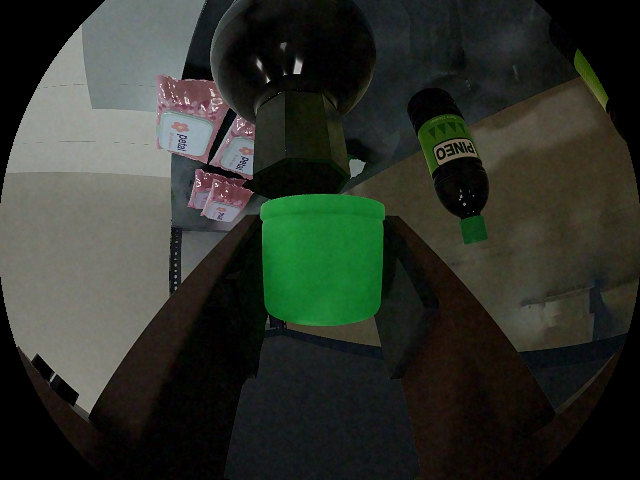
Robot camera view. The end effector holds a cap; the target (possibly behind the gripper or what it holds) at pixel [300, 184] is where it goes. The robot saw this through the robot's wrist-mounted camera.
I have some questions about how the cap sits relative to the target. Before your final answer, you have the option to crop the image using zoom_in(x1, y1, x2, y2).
zoom_in(220, 60, 490, 330)
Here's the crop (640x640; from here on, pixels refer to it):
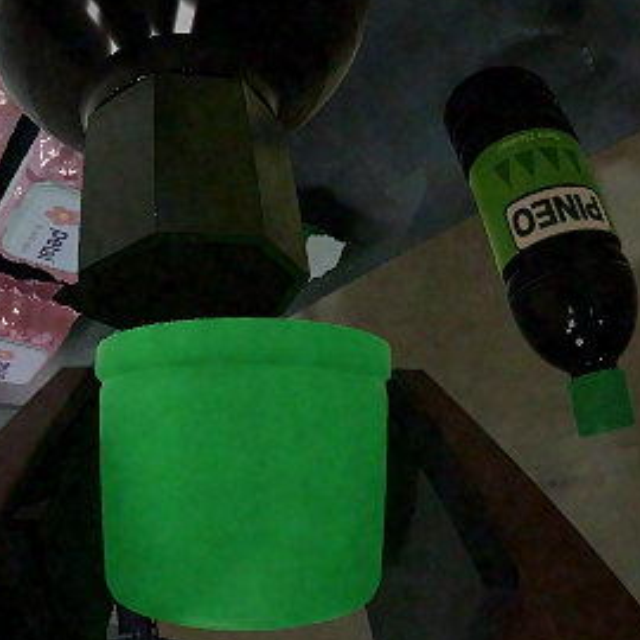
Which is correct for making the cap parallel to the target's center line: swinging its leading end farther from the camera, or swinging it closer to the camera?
farther
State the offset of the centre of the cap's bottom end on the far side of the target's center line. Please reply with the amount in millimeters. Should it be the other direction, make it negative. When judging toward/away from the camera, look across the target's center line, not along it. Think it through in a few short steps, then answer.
Leading end at (243, 351), target at (191, 295)
Gap along the axis ≈ 5.9 mm
Pushed straight on, it lands at (237, 300)
Its miss has a component of 9.3 px farther from the camera
Scale that way ≈ 4.11 px/mm
Offset = 9.3 / 4.11 = 2.3 mm
Final answer: +2.3
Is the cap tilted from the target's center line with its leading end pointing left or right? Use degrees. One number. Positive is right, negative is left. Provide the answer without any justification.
+5
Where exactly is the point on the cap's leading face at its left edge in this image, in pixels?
(100, 352)
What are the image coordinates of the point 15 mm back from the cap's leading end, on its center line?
(243, 495)
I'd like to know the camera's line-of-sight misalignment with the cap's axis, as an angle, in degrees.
80
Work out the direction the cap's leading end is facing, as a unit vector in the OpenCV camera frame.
[0.00, -1.00, 0.03]
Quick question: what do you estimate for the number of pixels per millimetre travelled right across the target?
9.6
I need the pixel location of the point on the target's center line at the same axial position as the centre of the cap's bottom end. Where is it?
(195, 347)
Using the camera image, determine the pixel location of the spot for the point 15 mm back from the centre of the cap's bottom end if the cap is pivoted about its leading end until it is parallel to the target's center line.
(258, 494)
